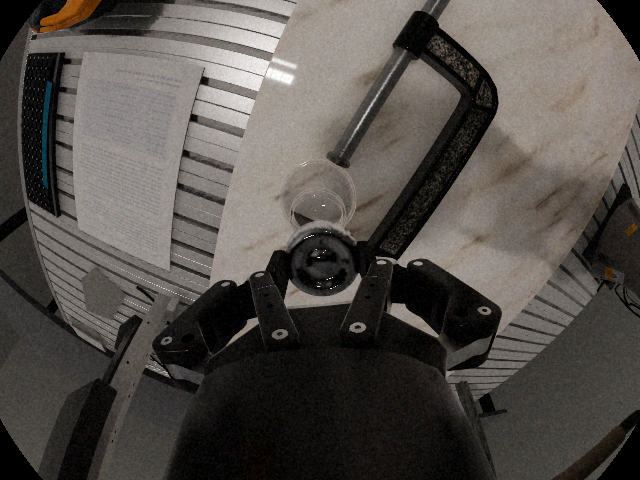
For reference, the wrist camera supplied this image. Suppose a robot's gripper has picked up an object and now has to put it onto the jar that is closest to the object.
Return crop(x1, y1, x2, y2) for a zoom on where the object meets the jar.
crop(220, 110, 400, 290)
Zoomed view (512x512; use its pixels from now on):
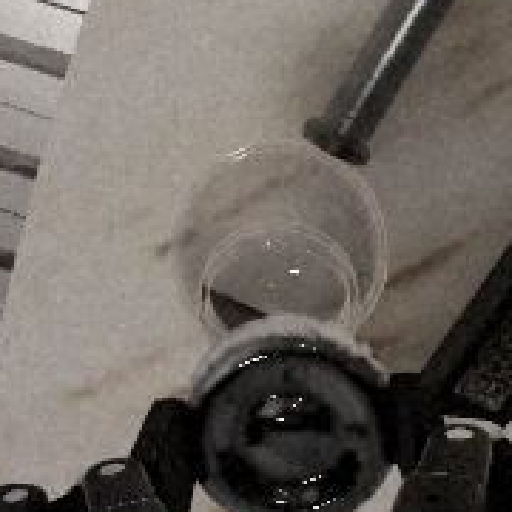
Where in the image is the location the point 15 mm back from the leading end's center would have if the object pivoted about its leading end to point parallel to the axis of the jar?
(291, 453)
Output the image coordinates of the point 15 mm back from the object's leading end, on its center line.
(290, 441)
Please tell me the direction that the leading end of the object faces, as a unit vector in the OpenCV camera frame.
[0.01, -0.32, 0.95]
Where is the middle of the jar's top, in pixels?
(277, 314)
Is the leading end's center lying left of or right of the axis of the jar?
right
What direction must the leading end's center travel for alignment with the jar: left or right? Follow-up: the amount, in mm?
left, 3.4 mm
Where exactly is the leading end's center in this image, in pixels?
(290, 416)
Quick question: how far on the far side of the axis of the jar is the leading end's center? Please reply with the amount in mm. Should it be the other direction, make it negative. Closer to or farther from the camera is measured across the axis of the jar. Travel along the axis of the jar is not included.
7.2
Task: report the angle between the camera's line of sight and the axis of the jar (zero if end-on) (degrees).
28°
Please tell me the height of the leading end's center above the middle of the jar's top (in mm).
40.6 mm
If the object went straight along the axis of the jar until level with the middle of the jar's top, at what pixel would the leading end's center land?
(289, 336)
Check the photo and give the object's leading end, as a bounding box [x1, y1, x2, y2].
[185, 313, 396, 508]
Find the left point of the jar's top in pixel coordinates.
(196, 315)
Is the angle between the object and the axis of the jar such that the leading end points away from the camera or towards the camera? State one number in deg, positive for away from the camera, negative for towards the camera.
13
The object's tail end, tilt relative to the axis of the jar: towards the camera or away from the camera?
towards
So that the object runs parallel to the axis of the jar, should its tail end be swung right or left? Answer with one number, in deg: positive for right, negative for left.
1
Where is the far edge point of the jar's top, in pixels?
(278, 383)
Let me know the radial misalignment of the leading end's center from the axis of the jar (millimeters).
8.0 mm
